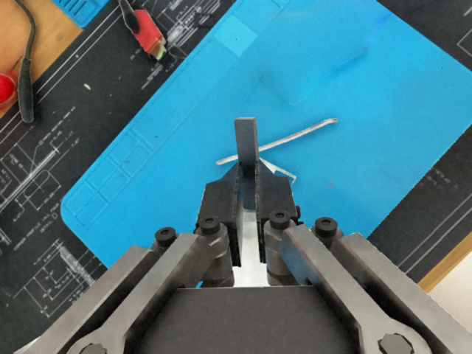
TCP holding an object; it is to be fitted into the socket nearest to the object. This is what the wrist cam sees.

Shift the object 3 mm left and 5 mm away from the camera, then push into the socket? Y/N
No. That move goes the wrong way. Swing the object's tail end 3° right, pivoting on its leading end. Twist it 19° counterclockwise, as seen from its tail end. Move the object 3 mm left and 5 mm towards the camera. Then slide it straight in.

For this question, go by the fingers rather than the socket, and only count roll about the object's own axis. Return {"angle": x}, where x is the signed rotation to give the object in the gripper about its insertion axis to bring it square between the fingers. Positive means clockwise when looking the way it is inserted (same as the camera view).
{"angle": -23}

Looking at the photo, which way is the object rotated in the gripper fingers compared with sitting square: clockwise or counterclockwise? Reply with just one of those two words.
clockwise

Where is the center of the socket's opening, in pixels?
(248, 217)

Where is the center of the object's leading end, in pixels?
(253, 208)

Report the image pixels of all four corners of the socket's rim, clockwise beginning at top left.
(235, 212), (263, 212), (263, 222), (233, 221)

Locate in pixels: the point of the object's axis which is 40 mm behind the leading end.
(246, 137)

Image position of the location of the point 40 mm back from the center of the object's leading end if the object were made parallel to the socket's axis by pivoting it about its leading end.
(251, 136)

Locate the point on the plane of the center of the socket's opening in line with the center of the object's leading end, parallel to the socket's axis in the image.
(253, 212)
